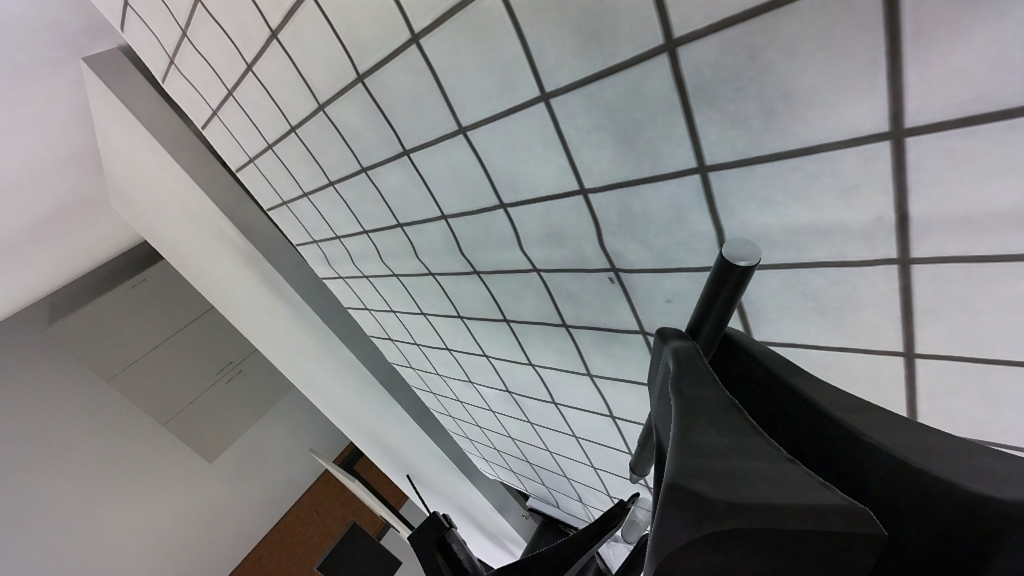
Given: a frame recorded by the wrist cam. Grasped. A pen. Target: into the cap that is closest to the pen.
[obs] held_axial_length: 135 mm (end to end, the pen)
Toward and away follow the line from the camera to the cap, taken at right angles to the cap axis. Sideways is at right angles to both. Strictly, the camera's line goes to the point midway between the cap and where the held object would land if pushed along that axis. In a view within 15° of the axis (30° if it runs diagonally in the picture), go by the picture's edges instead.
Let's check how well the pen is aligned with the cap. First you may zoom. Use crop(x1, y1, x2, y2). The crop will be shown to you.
crop(590, 450, 710, 570)
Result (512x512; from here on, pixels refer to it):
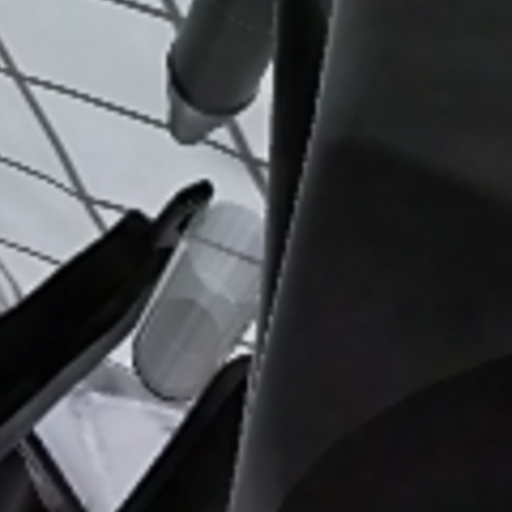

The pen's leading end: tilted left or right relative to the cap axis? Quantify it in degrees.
left, 0.2°

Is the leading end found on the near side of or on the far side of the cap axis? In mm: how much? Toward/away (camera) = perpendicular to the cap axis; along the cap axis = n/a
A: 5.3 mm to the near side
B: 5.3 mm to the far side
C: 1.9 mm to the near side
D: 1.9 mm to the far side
B

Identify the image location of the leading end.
(185, 129)

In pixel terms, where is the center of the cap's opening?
(234, 252)

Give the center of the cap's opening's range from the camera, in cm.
21.6 cm

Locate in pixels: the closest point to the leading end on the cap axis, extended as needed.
(246, 232)

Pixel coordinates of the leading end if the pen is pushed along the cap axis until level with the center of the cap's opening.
(174, 151)

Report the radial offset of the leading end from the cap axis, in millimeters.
10.6 mm
